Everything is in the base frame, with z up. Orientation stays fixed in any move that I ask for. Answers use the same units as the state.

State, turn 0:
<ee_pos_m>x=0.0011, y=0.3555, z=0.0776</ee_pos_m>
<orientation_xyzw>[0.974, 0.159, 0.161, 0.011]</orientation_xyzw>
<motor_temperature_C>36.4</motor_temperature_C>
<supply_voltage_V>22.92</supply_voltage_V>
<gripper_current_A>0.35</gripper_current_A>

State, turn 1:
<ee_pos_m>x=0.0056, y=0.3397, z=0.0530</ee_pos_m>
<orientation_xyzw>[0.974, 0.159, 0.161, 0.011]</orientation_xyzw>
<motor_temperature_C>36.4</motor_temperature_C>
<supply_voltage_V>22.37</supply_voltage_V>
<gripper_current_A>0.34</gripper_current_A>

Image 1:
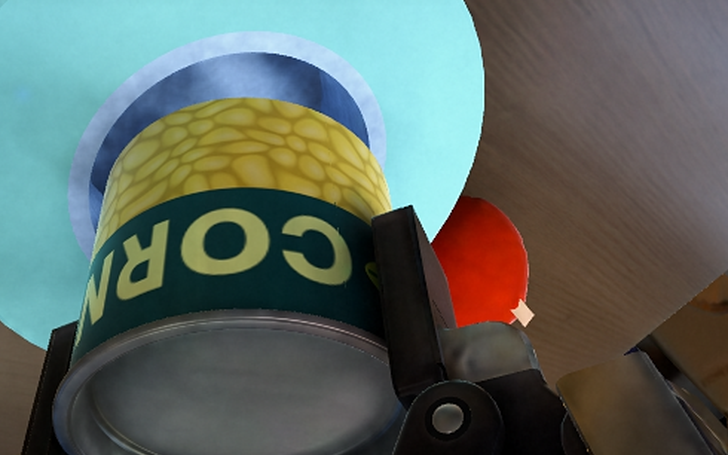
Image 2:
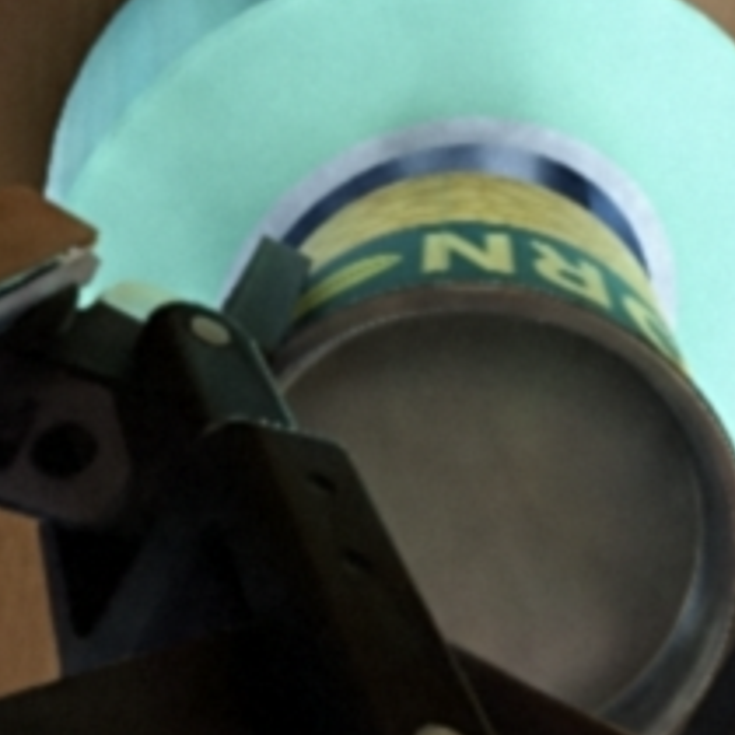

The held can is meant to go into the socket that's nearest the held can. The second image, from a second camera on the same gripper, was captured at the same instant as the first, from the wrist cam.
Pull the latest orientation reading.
[0.974, 0.159, 0.161, 0.011]
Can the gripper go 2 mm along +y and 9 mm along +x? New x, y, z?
x=0.0146, y=0.3417, z=0.0530
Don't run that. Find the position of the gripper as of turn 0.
x=0.0011, y=0.3555, z=0.0776
